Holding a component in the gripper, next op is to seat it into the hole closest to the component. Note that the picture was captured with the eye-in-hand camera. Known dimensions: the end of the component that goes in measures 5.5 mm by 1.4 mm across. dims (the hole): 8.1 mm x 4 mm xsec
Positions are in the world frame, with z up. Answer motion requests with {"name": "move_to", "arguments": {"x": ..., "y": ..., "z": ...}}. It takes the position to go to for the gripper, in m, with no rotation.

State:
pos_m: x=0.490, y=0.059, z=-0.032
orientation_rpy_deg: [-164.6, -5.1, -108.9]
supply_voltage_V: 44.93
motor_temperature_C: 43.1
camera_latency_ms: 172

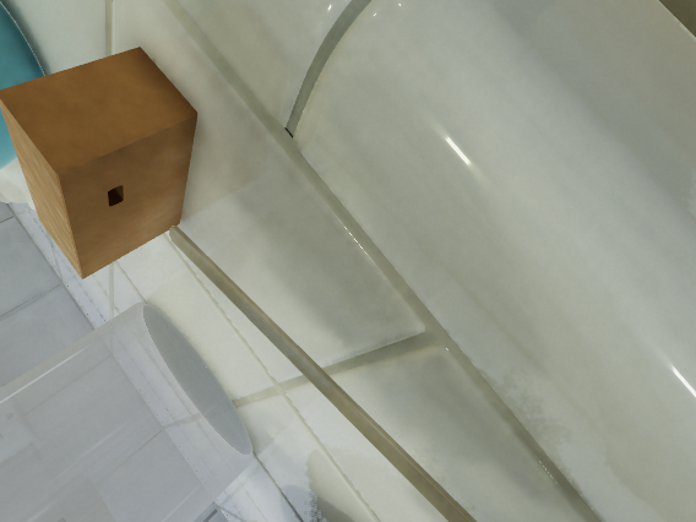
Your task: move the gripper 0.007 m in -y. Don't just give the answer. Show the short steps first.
Now at x=0.490, y=0.059, z=-0.032
Move by x=0.000, y=-0.007, z=0.000
x: 0.490 + 0.000 = 0.490
y: 0.059 - 0.007 = 0.052
z: -0.032 + 0.000 = -0.032
Answer: {"name": "move_to", "arguments": {"x": 0.490, "y": 0.052, "z": -0.032}}
